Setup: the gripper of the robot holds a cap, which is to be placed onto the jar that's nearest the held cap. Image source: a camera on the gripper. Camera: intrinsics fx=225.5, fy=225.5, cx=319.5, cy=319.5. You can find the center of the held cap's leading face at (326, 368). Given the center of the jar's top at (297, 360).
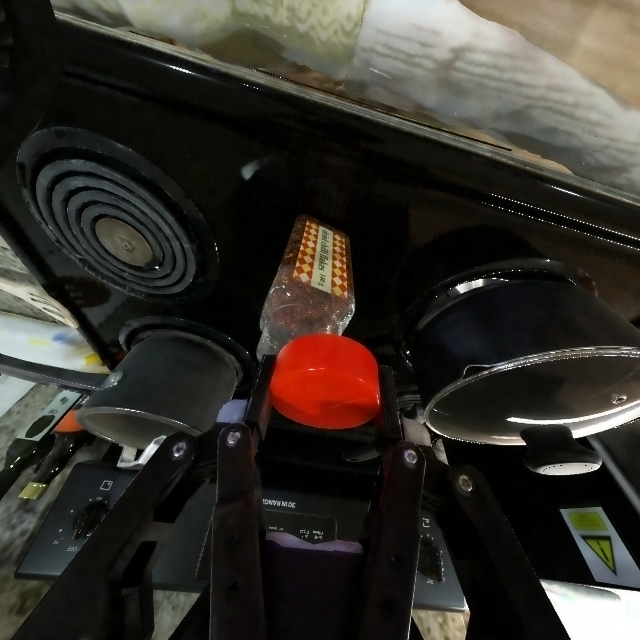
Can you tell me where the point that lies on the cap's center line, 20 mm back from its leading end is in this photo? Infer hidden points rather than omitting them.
(323, 401)

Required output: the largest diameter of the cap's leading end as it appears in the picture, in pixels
100 px

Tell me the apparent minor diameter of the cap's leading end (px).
63 px

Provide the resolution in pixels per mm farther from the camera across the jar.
1.0

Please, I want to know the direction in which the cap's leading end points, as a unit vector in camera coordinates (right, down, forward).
[0.10, -0.65, 0.75]

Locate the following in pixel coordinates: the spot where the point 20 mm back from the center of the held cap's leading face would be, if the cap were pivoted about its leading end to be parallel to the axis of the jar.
(324, 402)

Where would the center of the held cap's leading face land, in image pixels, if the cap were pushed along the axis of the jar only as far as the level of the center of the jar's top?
(326, 358)

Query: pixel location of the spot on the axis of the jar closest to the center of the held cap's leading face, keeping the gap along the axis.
(296, 370)

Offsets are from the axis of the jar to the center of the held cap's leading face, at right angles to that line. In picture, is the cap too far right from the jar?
Yes

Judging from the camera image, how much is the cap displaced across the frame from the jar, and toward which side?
17.0 mm toward the right

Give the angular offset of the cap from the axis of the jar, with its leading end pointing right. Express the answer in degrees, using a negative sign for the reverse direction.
1.9

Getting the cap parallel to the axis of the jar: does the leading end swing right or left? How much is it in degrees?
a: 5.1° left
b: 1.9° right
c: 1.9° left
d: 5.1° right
c

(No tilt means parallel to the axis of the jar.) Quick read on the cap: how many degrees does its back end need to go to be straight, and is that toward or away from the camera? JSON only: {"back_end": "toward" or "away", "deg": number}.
{"back_end": "away", "deg": 3.9}

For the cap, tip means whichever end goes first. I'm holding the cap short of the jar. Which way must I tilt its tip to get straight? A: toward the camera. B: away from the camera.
A

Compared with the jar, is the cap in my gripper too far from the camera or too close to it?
It's too close to the camera.

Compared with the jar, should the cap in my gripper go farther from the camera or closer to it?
It should go farther from the camera.
